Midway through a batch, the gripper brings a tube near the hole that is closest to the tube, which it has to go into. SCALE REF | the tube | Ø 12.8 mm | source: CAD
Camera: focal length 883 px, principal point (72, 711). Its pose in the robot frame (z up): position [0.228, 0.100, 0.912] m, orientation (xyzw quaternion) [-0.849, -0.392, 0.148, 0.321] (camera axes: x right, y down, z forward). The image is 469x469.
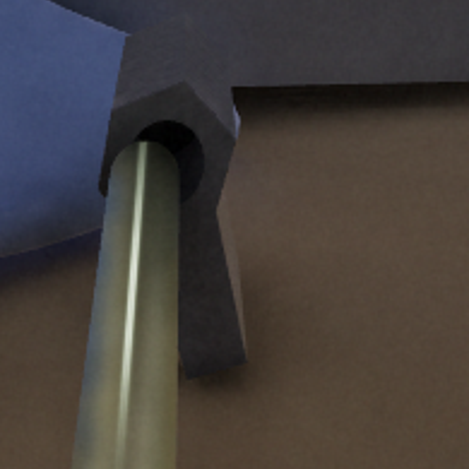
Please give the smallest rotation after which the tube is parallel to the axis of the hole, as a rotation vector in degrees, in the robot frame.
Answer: [-2, -2, 0]
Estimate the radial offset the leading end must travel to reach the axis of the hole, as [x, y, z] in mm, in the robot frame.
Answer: [2.6, 2.5, 1.7]
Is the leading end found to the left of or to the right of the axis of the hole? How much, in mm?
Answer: 3.6 mm left
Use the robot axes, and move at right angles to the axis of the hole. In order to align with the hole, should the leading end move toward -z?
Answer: No
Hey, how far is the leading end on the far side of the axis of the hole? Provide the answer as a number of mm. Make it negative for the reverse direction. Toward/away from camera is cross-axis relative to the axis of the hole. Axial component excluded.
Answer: 1.7
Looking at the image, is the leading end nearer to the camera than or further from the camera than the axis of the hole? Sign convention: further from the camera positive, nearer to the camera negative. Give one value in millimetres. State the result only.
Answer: 1.7
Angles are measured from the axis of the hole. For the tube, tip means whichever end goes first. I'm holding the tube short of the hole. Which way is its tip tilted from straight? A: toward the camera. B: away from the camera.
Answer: A
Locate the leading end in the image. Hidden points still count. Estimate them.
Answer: (144, 179)
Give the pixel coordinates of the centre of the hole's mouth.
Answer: (165, 165)
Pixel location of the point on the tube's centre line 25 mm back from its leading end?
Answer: (140, 241)
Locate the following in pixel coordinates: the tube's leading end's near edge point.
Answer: (147, 140)
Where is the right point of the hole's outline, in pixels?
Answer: (204, 167)
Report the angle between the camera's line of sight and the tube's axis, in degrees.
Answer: 20
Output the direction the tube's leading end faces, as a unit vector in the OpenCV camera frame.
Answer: [0.08, -0.78, 0.62]
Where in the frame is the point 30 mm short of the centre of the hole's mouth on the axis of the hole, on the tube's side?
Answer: (161, 229)
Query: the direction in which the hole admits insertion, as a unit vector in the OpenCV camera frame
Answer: [0.09, -0.75, 0.66]
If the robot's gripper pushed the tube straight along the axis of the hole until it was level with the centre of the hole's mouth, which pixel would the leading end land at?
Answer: (144, 175)
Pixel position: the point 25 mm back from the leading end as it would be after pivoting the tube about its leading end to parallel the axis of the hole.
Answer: (139, 233)
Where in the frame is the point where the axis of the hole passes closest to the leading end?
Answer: (164, 170)
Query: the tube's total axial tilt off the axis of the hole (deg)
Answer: 3
